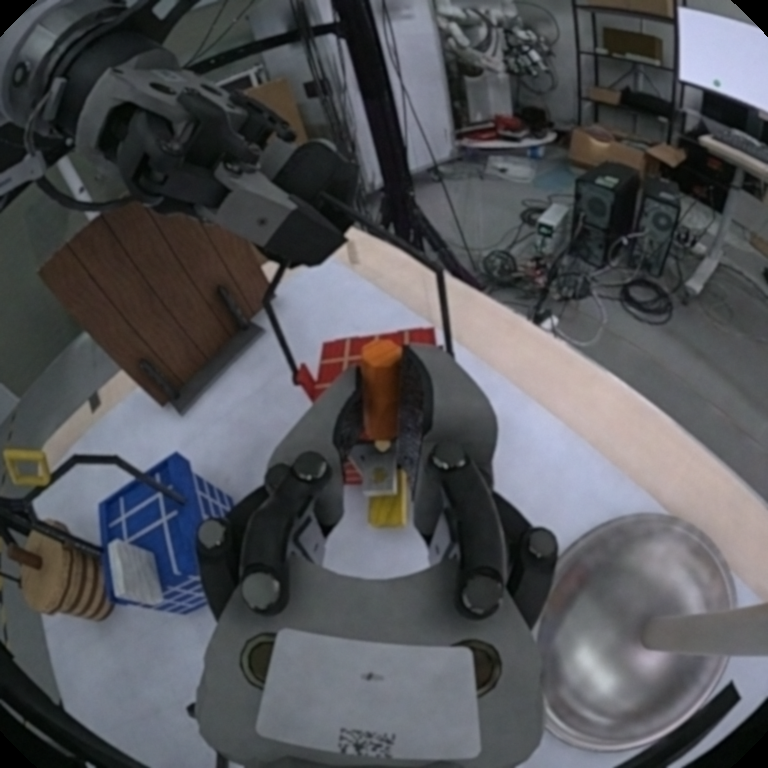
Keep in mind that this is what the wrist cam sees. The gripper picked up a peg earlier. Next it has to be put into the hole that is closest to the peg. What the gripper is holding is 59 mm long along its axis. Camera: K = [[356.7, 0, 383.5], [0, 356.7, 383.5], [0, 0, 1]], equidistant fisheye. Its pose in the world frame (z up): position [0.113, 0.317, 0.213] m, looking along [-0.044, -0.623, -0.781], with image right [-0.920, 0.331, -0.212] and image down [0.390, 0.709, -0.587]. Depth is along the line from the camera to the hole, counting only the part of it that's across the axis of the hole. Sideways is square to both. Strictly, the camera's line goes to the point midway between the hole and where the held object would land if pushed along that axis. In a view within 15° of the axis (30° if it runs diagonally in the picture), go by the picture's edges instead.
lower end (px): (382, 448)
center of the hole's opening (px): (378, 474)
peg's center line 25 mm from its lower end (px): (382, 414)
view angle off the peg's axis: 31°
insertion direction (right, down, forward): [0.21, 0.59, 0.78]
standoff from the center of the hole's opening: 22.6 mm
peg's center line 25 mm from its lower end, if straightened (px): (368, 420)
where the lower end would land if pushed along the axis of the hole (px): (392, 467)

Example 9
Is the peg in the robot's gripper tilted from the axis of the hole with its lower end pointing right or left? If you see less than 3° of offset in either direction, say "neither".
left

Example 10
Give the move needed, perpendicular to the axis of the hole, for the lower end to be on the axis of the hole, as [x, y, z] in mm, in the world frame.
[7.9, 0.3, 0.0]

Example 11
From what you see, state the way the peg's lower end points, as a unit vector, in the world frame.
[0.22, 0.01, -0.97]
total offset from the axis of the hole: 7.9 mm
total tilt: 13°
